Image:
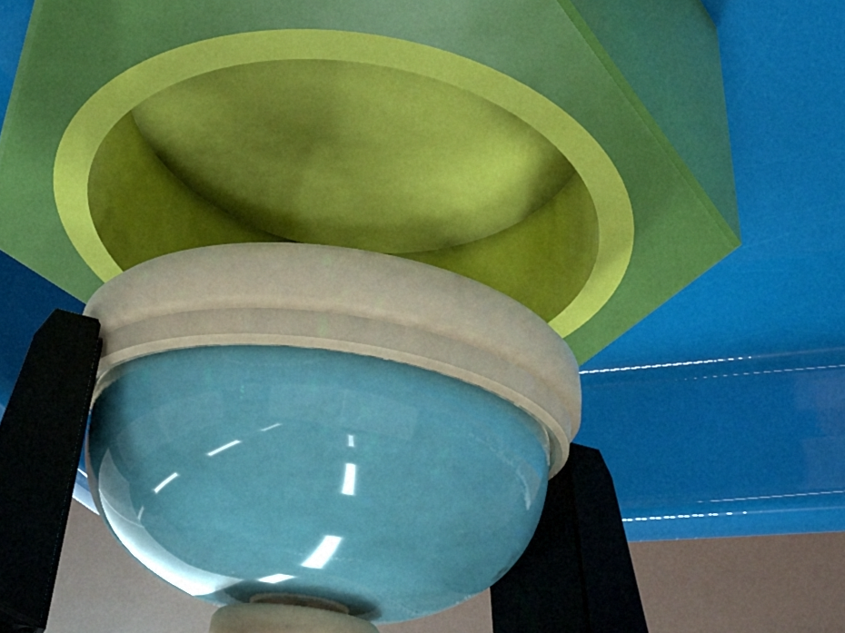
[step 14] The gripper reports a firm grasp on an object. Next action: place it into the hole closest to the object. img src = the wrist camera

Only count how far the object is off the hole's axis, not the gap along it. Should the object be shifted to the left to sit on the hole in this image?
Yes

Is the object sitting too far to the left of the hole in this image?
No

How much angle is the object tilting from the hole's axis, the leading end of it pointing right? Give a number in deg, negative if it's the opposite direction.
0

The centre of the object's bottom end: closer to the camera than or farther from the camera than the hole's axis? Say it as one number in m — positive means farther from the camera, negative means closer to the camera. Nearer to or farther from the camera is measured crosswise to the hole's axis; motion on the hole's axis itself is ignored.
+0.0043

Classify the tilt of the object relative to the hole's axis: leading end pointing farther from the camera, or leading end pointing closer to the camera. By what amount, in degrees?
Closer, 6°

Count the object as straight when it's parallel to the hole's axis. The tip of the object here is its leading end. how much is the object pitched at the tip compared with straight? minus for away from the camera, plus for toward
+6°

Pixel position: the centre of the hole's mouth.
(342, 242)

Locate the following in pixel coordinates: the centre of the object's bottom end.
(332, 359)

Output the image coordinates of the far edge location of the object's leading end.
(321, 438)

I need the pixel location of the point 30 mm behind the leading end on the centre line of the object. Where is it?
(302, 581)

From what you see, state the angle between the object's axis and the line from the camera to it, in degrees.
67°

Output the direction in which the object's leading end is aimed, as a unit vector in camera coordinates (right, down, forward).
[0.10, -0.89, 0.46]

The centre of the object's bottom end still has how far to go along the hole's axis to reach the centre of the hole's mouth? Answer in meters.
0.0167 m

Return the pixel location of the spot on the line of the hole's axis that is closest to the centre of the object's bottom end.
(329, 343)

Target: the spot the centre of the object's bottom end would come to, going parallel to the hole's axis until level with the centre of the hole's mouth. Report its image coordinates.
(345, 259)
